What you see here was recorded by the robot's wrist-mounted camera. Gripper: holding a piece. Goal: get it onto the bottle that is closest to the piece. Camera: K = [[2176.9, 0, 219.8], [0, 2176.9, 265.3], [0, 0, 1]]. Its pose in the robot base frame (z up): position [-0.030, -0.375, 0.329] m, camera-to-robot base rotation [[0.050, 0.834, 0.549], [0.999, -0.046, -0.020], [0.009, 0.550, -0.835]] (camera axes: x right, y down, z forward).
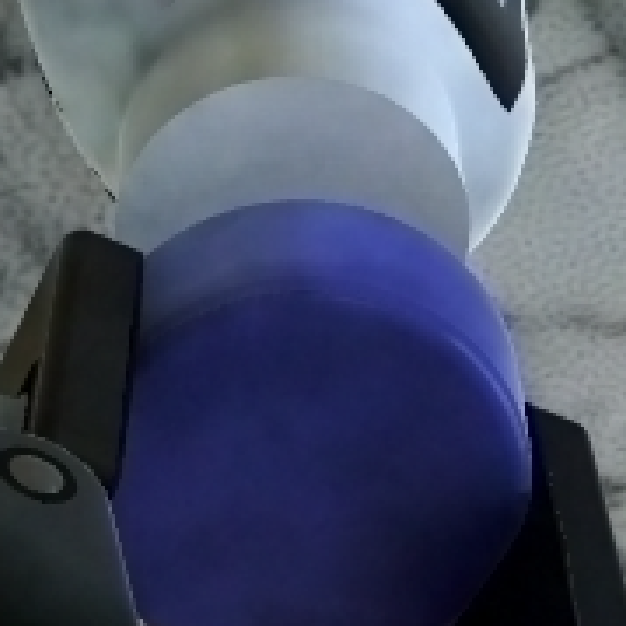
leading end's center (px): (298, 401)
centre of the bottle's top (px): (292, 237)
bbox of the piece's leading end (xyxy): [81, 199, 518, 584]
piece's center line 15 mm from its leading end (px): (303, 493)
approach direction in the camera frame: [-0.01, -0.55, 0.84]
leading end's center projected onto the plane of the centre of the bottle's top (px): (288, 253)
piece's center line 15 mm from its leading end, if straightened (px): (305, 509)
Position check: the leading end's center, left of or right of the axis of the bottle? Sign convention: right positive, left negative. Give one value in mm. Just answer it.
-0.5
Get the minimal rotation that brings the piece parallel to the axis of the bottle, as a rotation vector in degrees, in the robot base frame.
[0, 6, 0]
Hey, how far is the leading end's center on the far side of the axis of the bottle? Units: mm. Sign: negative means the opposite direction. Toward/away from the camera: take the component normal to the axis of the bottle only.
1.8
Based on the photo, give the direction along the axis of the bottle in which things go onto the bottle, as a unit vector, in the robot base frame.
[0.00, 0.00, -1.00]
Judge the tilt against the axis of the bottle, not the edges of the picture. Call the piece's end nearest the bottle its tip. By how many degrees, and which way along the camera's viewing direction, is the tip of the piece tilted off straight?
6° away from the camera
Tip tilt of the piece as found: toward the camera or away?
As found, the tip is tilted 6° away from the camera.
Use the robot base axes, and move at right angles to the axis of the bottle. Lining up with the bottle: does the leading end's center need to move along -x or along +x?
-x
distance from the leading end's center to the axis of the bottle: 1.9 mm
